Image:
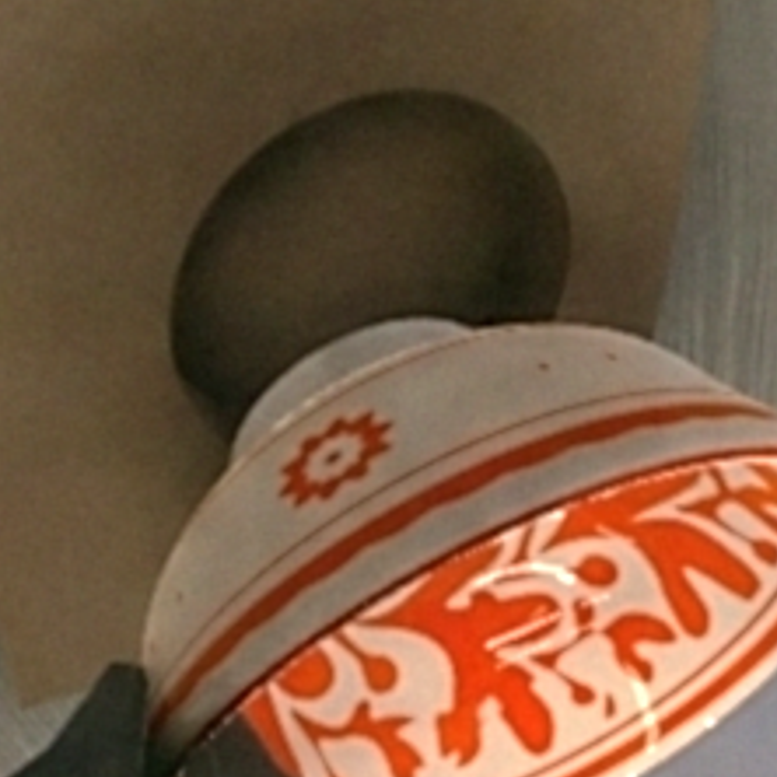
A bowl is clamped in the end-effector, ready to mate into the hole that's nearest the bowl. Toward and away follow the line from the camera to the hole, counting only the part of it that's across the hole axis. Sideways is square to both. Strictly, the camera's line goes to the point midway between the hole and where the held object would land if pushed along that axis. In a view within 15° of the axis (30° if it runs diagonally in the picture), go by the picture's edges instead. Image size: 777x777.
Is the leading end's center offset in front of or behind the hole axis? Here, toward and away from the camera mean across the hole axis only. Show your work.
Leading end at x=369, y=431, hole at x=384, y=298
Gap along the axis ≈ 6.3 mm
Pushed straight in, it lands at x=354, y=410
Its miss has a component of 71.4 px away from the viewer
Scale that way ≈ 4.5 px/mm
Offset = 71.4 / 4.5 = 15.9 mm
Final answer: behind
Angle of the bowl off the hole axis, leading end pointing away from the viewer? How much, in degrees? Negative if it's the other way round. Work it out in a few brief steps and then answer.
Leading end at x=369, y=431
50 mm back along its center line: x=503, y=678
If it were straight, that would be at x=510, y=646
The difference has a component of 26.7 px away from the viewer
At about 3.62 px/mm, that's 26.7 / 3.62 = 7.4 mm
Its back end leans asin(7.4 / 50) = 9° that way, so its leading end points toward the viewer
Final answer: -9
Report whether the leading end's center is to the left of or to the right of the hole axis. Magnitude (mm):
15.5 mm left
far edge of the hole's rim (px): x=470, y=421
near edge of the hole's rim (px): x=266, y=142
